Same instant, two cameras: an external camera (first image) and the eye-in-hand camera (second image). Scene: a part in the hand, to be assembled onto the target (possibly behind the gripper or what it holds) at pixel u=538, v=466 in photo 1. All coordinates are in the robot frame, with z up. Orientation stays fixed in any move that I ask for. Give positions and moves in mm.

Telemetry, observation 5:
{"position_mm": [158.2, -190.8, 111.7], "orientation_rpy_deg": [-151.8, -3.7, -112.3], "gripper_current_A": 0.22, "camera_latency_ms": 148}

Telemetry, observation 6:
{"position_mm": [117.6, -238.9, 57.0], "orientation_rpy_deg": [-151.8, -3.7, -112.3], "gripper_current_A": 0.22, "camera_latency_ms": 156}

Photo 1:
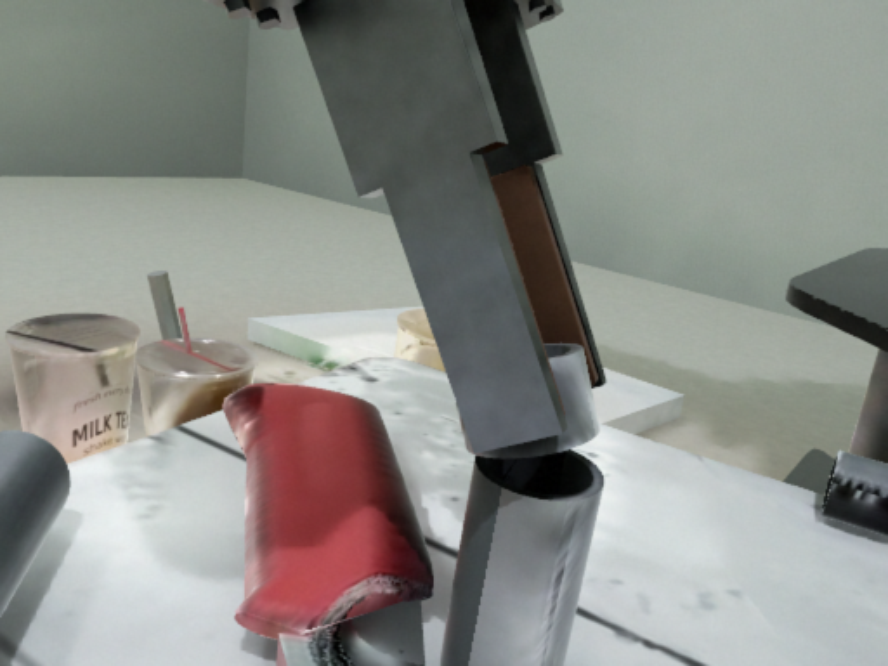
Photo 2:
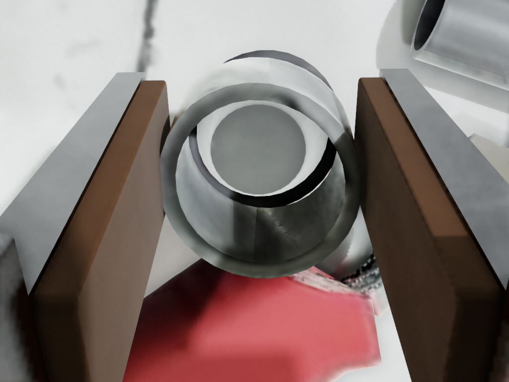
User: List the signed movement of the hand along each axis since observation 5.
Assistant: [-40.6, -48.1, -54.7]

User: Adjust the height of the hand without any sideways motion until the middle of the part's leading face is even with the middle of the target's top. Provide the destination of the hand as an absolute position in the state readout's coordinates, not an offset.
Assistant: [117.6, -238.9, 52.4]

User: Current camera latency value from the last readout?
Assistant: 156 ms
